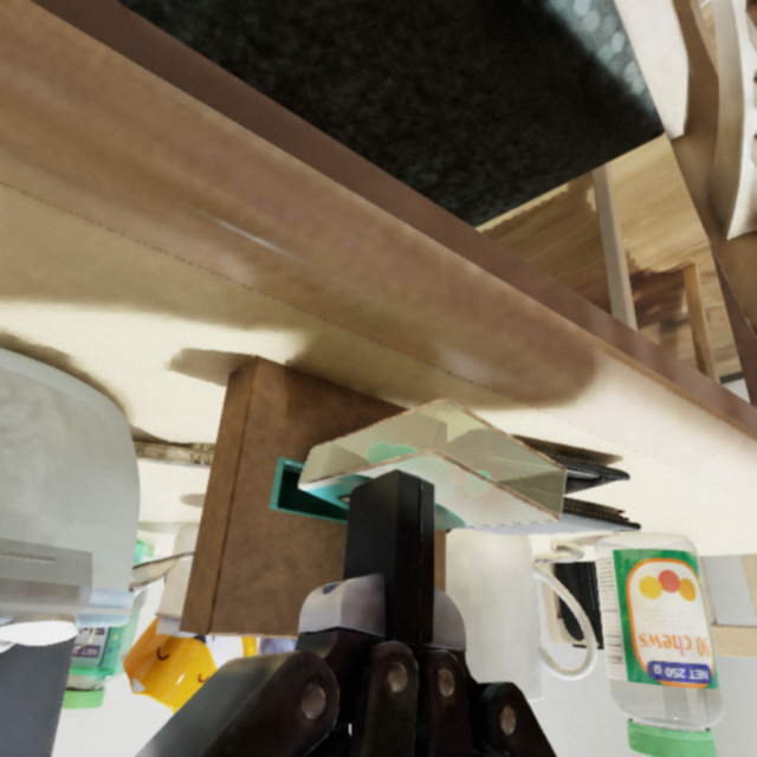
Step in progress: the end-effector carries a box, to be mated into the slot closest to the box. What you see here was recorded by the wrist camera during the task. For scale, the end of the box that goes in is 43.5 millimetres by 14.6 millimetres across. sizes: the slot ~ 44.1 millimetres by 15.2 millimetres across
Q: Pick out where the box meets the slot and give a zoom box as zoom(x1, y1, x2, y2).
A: zoom(110, 260, 580, 730)
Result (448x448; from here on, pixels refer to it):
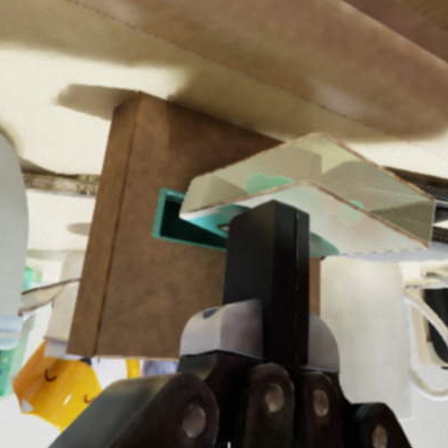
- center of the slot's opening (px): [216, 224]
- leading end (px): [235, 220]
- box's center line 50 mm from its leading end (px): [326, 200]
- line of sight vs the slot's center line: 35 deg
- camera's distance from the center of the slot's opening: 18.7 cm
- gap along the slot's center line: 5.4 mm
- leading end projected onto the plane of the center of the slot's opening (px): [226, 222]
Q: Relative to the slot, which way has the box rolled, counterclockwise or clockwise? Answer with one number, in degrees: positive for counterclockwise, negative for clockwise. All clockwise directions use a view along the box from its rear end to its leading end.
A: -12
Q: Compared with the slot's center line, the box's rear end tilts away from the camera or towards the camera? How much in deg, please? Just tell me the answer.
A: towards, 6 deg
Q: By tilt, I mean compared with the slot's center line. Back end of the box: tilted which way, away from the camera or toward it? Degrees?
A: Toward the camera, 6°
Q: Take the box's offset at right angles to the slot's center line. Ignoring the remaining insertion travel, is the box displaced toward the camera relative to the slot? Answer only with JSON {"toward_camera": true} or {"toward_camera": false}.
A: {"toward_camera": false}
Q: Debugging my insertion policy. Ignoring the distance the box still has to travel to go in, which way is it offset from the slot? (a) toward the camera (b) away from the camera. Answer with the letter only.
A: b
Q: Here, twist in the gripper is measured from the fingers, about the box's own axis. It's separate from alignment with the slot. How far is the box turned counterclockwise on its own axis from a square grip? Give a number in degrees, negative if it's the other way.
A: -7
